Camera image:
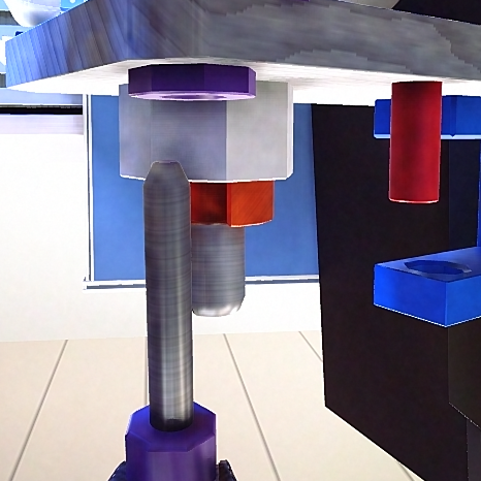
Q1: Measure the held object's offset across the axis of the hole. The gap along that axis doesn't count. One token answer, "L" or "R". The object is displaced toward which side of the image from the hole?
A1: L

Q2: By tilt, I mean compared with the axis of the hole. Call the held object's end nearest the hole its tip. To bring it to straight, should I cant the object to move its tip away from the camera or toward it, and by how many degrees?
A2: Tip away from the camera, 5.2°

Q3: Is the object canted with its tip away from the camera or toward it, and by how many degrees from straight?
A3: Tip toward the camera, 5.2°
